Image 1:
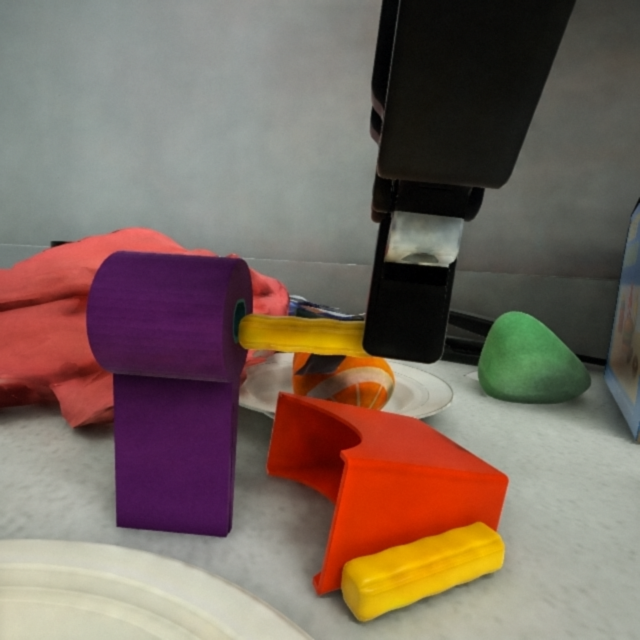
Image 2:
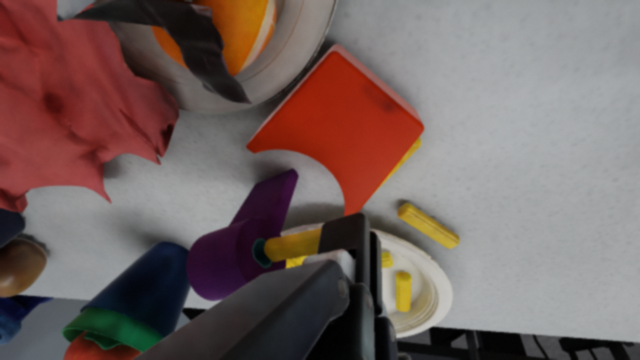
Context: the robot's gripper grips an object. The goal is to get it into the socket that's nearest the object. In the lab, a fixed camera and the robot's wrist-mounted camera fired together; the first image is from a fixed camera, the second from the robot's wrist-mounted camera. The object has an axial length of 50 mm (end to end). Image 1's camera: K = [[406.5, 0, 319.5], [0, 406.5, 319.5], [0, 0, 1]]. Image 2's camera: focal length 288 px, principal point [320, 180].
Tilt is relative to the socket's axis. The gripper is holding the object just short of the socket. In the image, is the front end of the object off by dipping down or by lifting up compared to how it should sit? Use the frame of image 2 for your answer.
up
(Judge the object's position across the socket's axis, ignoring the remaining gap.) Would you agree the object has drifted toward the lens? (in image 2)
No
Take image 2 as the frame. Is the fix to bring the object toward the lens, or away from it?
Toward the lens, 3.5 mm.
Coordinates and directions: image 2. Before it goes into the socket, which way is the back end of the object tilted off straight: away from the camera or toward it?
The back end is tilted 2° away from the camera.
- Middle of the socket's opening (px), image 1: [239, 320]
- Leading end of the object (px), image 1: [242, 330]
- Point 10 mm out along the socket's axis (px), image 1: [270, 322]
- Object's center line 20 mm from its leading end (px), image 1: [305, 334]
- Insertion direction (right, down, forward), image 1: [-1.00, -0.07, 0.04]
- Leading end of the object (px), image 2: [269, 250]
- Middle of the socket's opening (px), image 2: [263, 252]
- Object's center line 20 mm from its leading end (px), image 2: [300, 244]
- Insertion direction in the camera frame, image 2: [-0.83, 0.31, 0.46]
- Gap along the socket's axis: 1.5 mm
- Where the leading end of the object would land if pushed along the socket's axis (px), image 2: [267, 251]
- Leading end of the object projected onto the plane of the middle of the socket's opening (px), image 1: [237, 329]
